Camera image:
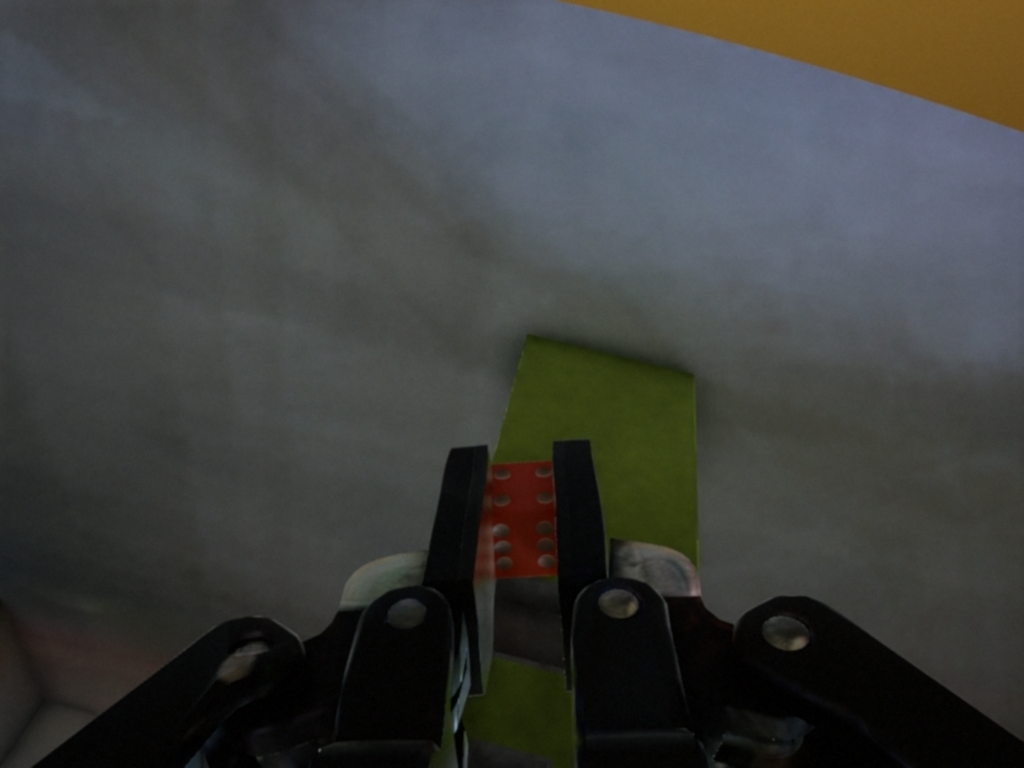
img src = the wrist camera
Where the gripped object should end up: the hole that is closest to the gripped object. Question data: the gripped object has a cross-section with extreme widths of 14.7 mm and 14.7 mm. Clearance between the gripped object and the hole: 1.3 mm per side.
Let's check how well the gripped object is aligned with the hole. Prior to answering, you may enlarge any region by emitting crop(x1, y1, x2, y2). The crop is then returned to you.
crop(360, 390, 650, 680)
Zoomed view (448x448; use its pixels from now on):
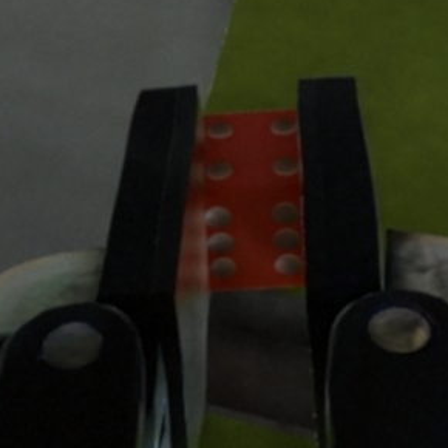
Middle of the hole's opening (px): [269, 354]
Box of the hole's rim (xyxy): [186, 281, 344, 434]
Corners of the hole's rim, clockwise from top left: [213, 281], [344, 314], [329, 434], [186, 398]
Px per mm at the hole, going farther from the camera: 6.9
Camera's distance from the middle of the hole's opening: 15.4 cm
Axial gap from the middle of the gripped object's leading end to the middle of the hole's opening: 15.2 mm
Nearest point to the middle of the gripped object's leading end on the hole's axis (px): [293, 279]
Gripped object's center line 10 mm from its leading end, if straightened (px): [273, 191]

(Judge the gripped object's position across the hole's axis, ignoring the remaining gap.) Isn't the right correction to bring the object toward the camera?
Yes

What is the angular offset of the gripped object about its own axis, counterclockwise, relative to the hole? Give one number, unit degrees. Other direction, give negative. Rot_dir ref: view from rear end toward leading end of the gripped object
9

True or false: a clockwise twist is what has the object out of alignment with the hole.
False

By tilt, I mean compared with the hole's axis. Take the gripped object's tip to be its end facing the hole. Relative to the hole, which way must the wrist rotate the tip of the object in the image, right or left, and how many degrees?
Left, 16 degrees

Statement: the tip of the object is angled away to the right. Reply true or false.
true

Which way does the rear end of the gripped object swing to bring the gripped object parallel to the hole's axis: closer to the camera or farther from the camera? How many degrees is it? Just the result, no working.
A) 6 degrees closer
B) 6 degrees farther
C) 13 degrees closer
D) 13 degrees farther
A

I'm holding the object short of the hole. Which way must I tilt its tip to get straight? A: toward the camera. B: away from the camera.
B

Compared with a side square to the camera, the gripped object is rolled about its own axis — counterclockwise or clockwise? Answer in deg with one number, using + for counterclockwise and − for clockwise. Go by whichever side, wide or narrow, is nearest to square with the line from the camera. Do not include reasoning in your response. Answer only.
-2
